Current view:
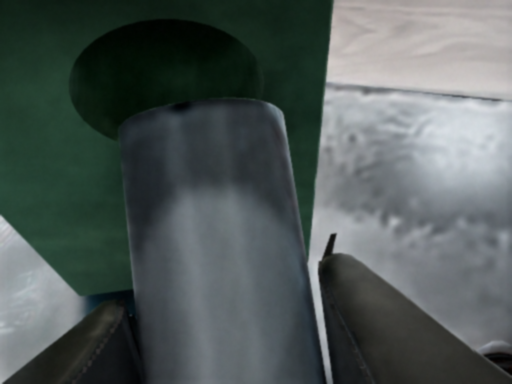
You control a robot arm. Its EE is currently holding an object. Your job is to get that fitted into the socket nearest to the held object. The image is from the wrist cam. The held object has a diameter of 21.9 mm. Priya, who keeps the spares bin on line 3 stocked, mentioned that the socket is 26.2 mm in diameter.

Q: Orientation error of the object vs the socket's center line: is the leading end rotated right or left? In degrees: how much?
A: Left, 2 deg
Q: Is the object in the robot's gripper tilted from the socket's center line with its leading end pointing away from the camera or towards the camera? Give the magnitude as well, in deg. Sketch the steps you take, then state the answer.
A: If it were straight, the object would be seen about 52° from end-on
It's seen about 71° from end-on
Its back end leans 71 - 52 = 19° away from the camera, so its leading end points towards the camera
So: Towards, 19 deg
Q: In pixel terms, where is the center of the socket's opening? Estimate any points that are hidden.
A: (169, 94)
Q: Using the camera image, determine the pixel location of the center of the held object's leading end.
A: (201, 121)
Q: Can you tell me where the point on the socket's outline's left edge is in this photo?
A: (71, 100)
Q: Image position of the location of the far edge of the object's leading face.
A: (200, 145)
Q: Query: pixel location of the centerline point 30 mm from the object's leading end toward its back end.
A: (231, 351)
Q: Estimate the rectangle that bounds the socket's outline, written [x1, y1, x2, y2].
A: [68, 19, 263, 149]
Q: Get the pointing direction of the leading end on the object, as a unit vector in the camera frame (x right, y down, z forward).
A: [-0.14, -0.97, 0.19]
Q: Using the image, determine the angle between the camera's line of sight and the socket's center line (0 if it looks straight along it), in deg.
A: 49 deg
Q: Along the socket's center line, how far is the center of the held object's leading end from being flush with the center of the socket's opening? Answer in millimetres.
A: 5.0 mm
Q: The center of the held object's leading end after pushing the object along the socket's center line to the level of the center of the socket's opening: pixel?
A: (198, 93)
